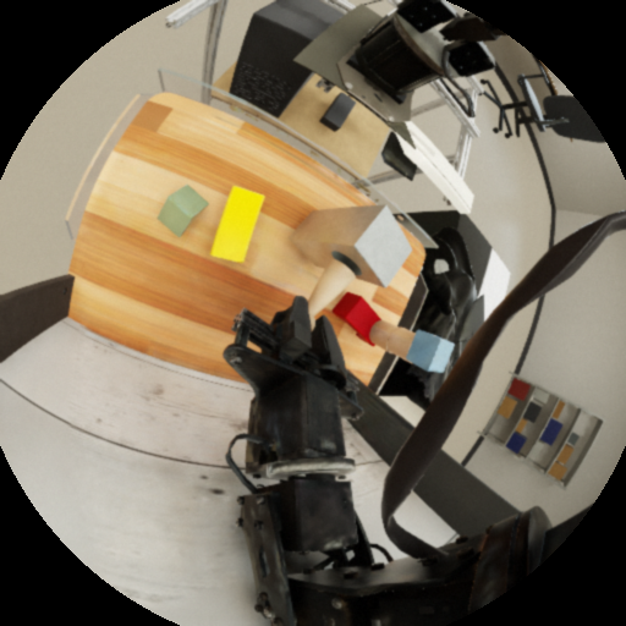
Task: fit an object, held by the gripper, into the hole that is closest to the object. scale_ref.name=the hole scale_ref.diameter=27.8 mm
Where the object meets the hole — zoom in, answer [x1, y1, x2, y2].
[250, 230, 380, 360]
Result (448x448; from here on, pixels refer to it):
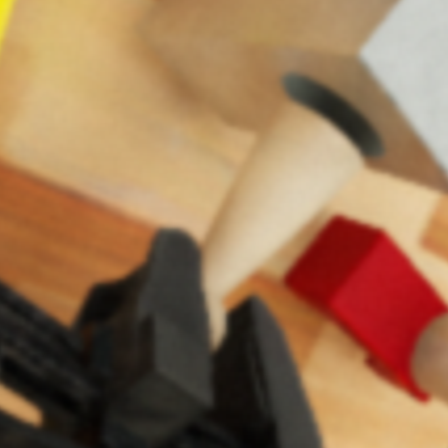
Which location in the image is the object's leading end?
(319, 134)
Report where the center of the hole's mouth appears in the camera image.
(332, 116)
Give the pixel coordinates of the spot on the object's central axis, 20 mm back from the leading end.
(265, 206)
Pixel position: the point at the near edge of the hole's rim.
(345, 100)
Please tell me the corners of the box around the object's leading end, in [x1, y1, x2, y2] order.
[276, 99, 363, 169]
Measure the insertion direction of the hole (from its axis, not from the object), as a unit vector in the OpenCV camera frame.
[0.61, -0.79, 0.06]
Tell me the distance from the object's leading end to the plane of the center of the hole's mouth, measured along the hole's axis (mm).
4
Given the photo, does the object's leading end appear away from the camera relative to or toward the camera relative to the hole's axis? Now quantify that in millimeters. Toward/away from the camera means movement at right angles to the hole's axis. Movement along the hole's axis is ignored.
Can't tell exactly from this view: probably between 4 mm toward and 9 mm away. I'd look again from closer, or from another side.
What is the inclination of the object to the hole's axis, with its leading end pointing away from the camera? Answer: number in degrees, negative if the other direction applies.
-1
